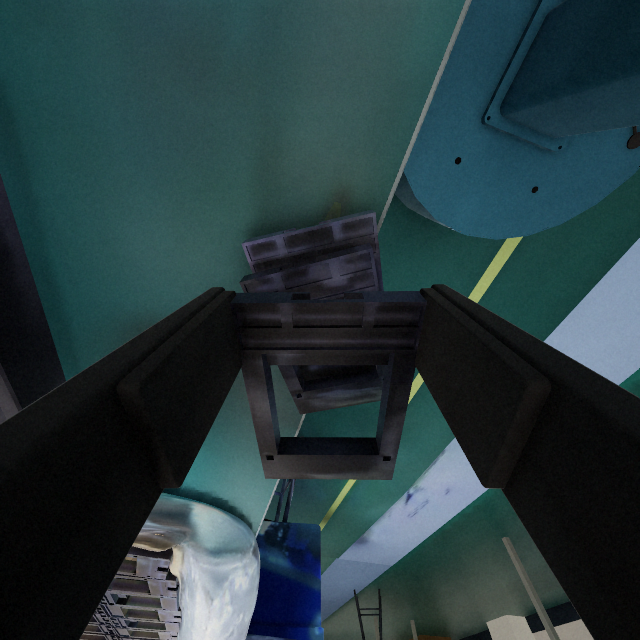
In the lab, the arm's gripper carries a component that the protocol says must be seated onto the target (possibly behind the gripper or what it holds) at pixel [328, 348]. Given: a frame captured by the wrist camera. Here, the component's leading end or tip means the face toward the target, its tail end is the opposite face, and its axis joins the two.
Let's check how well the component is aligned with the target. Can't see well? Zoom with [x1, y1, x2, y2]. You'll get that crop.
[160, 160, 490, 490]
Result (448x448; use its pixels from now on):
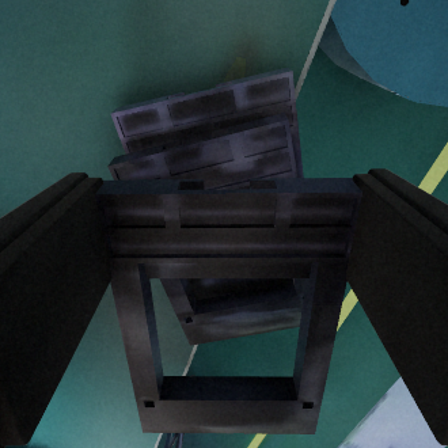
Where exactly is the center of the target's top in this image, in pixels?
(229, 255)
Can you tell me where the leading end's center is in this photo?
(227, 318)
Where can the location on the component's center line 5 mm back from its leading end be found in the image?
(227, 332)
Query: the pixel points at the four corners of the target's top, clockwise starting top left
(106, 165), (290, 118), (321, 323), (189, 346)
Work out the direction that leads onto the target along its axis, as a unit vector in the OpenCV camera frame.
[0.01, -0.51, 0.86]
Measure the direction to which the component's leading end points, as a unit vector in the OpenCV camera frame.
[0.02, -0.48, 0.88]
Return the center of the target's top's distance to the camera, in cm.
11.5 cm
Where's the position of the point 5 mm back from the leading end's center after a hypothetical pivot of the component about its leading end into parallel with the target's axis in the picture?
(227, 333)
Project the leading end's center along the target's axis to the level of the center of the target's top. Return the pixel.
(226, 256)
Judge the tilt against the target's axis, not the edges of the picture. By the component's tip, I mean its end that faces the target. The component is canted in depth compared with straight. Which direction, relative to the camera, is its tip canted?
Away from the camera
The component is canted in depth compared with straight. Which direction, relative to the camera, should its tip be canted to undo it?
Toward the camera
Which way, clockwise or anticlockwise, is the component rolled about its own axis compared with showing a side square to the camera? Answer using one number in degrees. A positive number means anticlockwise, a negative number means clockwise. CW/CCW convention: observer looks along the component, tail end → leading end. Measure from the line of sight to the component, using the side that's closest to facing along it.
0
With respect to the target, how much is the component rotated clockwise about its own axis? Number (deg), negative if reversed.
14
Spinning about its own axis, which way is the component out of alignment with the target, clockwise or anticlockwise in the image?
It's out clockwise.
